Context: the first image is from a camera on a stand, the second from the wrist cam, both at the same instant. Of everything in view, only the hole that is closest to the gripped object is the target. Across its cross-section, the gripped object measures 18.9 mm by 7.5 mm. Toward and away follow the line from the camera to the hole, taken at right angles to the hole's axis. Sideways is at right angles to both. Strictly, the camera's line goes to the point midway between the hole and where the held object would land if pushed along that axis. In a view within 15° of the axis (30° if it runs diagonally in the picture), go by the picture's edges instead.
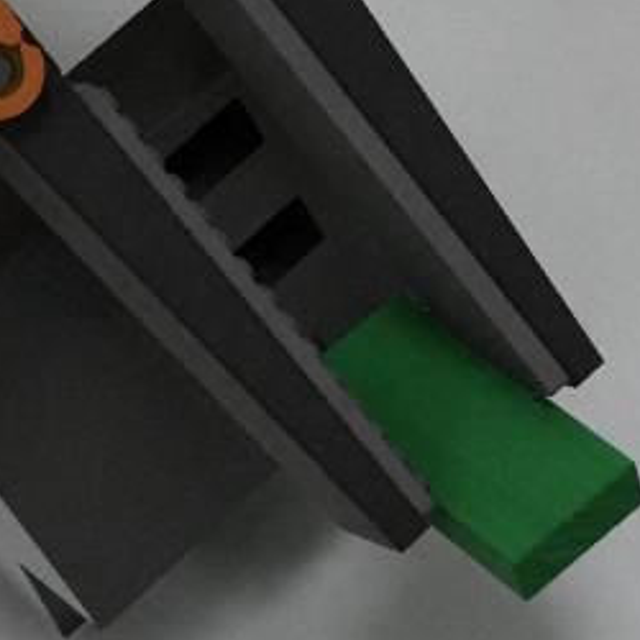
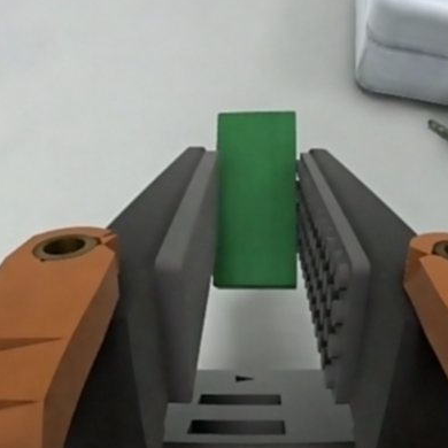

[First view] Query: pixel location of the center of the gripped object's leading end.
(350, 354)

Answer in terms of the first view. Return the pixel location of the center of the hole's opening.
(257, 265)

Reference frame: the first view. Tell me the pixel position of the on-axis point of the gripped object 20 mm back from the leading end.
(455, 435)

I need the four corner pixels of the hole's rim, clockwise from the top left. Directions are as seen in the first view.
(187, 293), (298, 194), (325, 238), (216, 336)

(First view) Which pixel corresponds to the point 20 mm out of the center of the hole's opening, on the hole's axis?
(343, 317)

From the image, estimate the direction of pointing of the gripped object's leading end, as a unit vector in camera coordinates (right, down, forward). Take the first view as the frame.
[-0.60, -0.47, 0.65]

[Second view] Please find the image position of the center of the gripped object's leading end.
(255, 288)

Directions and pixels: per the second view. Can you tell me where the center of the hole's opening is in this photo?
(239, 399)

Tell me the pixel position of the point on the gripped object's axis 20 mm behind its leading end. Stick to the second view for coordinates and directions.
(256, 203)

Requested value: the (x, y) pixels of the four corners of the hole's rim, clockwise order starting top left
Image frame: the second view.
(200, 393), (280, 394), (281, 405), (196, 404)

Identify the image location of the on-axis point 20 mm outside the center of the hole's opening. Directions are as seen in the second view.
(239, 316)

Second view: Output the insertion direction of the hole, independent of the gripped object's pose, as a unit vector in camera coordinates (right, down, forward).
[0.00, 1.00, 0.10]

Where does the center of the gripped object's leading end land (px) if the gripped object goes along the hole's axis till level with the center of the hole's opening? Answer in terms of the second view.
(255, 399)

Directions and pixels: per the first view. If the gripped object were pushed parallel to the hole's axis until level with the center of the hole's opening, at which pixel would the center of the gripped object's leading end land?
(235, 284)

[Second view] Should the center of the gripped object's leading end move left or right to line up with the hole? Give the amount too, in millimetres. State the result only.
4 mm left

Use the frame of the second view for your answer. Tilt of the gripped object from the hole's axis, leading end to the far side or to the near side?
Near side

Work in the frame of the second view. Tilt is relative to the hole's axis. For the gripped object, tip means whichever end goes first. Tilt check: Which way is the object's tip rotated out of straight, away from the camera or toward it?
The tip is rotated 11° toward the camera.

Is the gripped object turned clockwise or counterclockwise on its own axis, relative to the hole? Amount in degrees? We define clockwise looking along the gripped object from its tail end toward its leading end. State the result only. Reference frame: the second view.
5° clockwise

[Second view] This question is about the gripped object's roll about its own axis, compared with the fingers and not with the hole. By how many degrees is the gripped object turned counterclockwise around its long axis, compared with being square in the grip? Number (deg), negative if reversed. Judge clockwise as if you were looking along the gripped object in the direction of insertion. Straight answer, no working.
-6

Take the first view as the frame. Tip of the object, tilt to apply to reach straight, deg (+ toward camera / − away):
-10°

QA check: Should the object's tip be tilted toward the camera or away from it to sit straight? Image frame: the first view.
The tip should be tilted 10° away from the camera.

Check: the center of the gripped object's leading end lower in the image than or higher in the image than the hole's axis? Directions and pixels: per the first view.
Lower
